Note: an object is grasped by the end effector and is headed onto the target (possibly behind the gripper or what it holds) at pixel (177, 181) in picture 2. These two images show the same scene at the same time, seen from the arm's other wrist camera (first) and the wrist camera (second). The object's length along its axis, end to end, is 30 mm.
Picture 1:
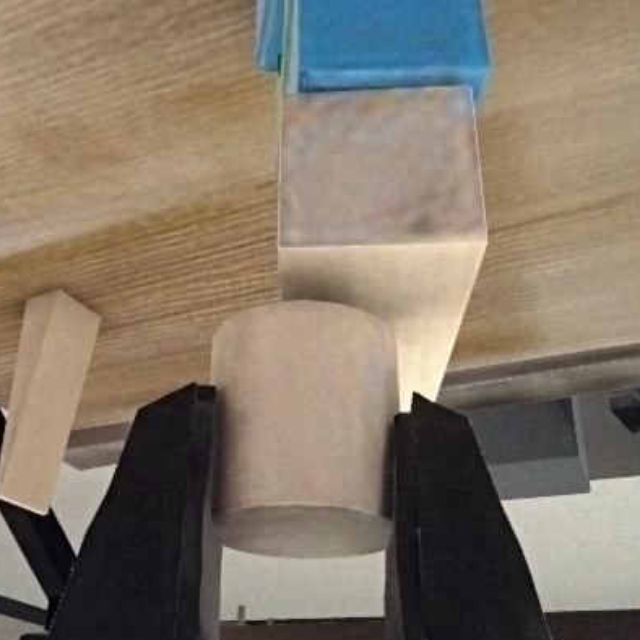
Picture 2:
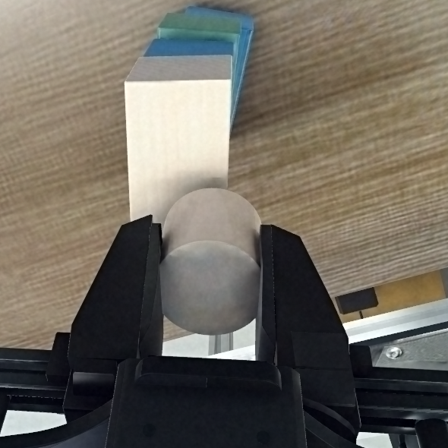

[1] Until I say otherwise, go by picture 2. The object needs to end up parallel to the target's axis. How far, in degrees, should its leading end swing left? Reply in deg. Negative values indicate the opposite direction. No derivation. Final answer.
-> 0

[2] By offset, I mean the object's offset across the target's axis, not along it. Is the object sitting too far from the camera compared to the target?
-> Yes
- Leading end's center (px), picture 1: [303, 345]
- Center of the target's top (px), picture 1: [367, 344]
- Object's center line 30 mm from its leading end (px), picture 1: [302, 534]
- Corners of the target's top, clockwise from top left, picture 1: [275, 245], [490, 244], [432, 414], [285, 412]
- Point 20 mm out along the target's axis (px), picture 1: [370, 454]
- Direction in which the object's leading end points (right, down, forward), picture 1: [0.05, -0.90, 0.44]
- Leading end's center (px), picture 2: [212, 231]
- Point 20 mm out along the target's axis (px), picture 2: [171, 212]
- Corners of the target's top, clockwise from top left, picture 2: [123, 79], [232, 80], [224, 269], [131, 265]
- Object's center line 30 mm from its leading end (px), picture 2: [209, 290]
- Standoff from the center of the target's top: 0.0069 m
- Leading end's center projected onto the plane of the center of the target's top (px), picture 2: [213, 220]
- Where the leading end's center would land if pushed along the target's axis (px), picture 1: [304, 307]
